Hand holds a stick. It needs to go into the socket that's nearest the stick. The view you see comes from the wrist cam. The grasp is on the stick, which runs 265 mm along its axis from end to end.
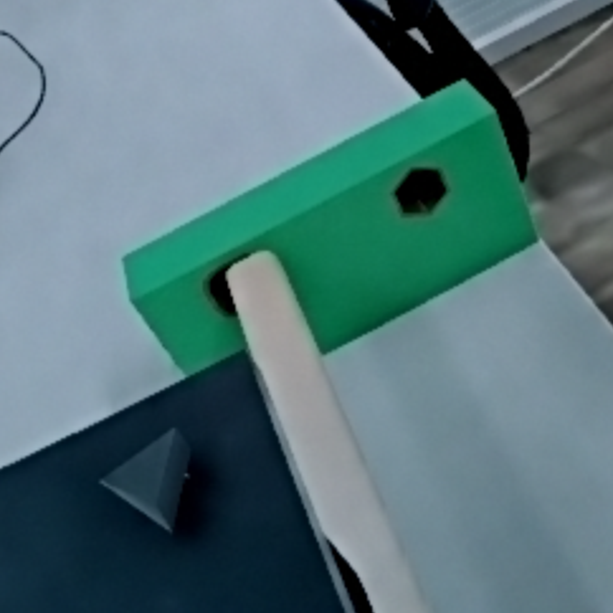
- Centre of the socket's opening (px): (242, 285)
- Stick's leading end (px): (255, 275)
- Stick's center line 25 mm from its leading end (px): (280, 340)
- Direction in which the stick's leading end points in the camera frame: [-0.26, -0.50, 0.83]
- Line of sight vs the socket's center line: 37°
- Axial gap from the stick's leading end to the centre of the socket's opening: 2 mm
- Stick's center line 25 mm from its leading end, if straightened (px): (280, 339)
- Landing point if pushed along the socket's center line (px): (253, 271)
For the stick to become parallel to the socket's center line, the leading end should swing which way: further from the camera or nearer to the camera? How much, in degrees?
1° further
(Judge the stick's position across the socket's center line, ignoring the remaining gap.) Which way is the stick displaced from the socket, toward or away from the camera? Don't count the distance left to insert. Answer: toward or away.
toward
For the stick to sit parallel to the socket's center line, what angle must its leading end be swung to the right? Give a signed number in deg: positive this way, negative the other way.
0
